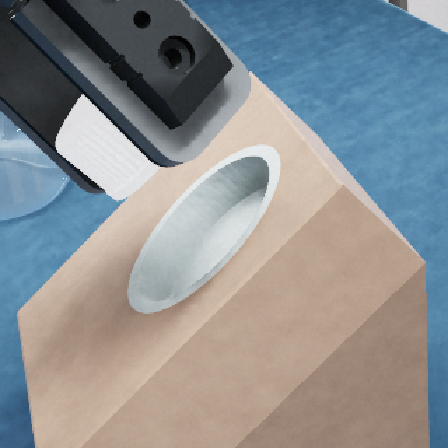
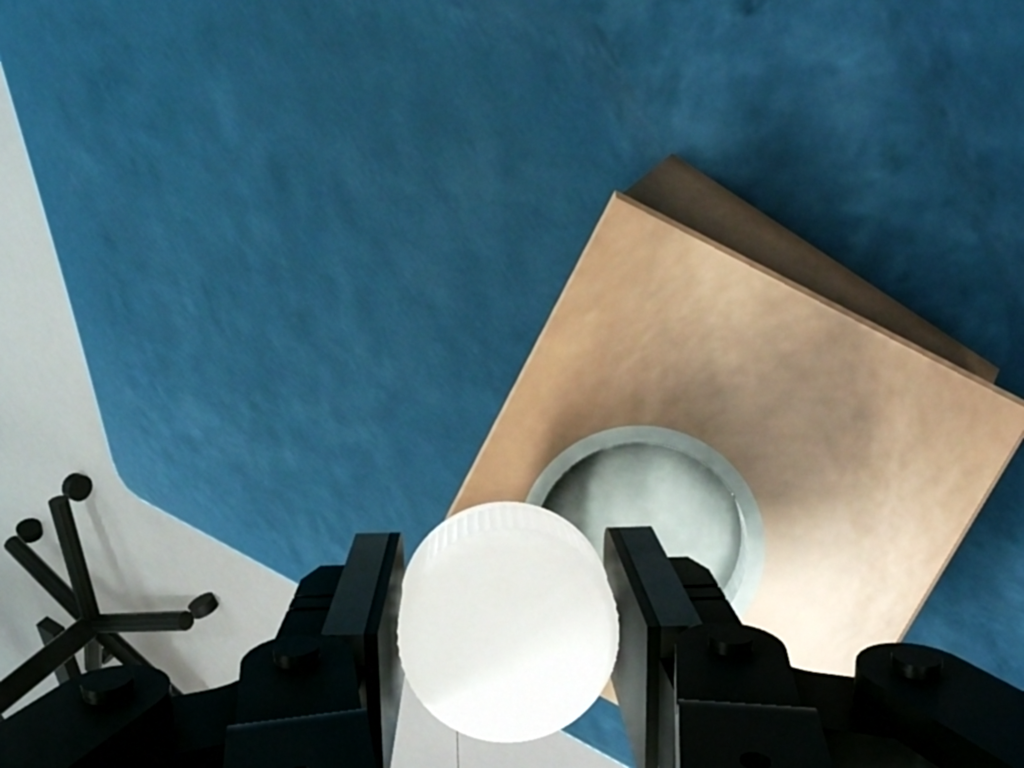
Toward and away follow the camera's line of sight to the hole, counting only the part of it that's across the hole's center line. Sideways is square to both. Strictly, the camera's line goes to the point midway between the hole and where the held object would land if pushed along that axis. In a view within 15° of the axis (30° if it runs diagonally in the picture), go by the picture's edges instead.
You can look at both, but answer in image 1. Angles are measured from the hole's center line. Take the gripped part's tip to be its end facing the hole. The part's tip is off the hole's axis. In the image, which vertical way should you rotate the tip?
Down
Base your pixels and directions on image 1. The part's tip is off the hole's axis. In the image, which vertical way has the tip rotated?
Up
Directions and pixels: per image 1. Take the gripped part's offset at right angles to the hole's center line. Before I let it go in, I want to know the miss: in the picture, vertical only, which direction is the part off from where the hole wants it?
Up
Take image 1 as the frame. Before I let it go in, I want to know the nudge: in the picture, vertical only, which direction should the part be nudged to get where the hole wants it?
Down
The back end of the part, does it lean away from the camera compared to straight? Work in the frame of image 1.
Yes
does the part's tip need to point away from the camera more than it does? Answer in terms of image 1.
yes
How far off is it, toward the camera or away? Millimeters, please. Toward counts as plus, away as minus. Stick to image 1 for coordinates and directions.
+18.9 mm
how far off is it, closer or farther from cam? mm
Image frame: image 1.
closer, 18.9 mm
